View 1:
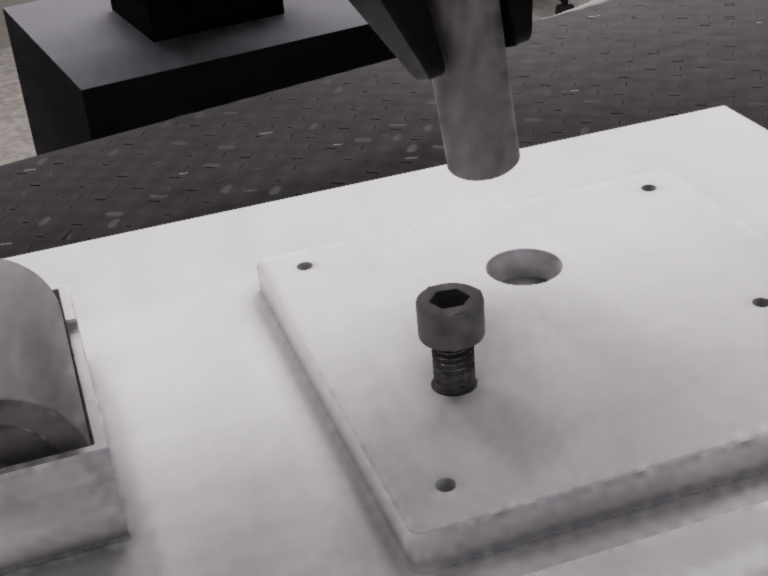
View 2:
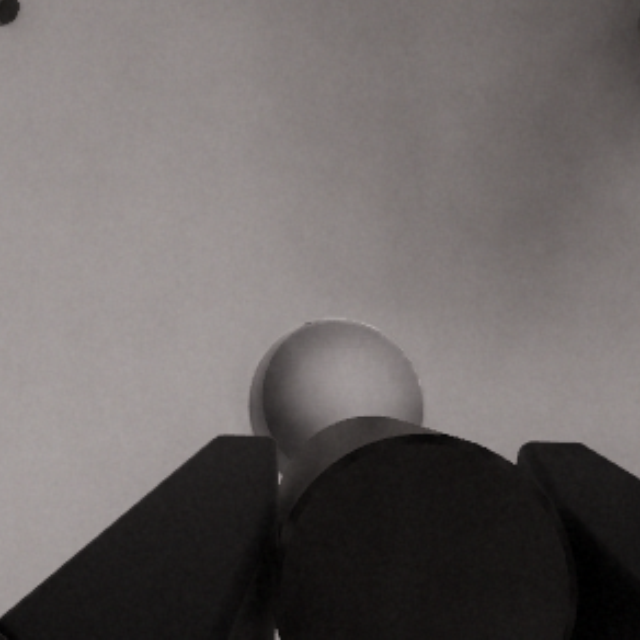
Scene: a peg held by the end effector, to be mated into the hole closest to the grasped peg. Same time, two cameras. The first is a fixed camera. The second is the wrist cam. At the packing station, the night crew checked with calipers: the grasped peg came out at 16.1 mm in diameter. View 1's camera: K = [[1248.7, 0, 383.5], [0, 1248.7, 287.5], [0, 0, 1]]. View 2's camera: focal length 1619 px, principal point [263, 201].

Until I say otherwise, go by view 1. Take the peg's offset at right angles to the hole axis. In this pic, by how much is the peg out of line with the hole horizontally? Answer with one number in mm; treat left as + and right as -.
+8.1 mm
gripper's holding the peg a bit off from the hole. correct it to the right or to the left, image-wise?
to the right
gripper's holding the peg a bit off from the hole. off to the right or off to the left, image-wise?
to the left
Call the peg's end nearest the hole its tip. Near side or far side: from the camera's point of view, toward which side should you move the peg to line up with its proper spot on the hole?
Near side
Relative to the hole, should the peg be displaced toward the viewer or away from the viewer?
Toward the viewer
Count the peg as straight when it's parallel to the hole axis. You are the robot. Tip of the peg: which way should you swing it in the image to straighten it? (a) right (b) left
b
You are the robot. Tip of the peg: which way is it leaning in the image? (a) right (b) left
a
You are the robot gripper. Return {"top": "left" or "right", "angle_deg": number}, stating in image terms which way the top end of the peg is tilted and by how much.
{"top": "left", "angle_deg": 5}
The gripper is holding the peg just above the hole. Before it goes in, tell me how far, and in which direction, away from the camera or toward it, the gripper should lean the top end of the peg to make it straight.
9 degrees, away from the camera
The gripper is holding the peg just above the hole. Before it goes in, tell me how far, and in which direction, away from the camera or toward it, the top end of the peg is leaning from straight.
9 degrees, toward the camera
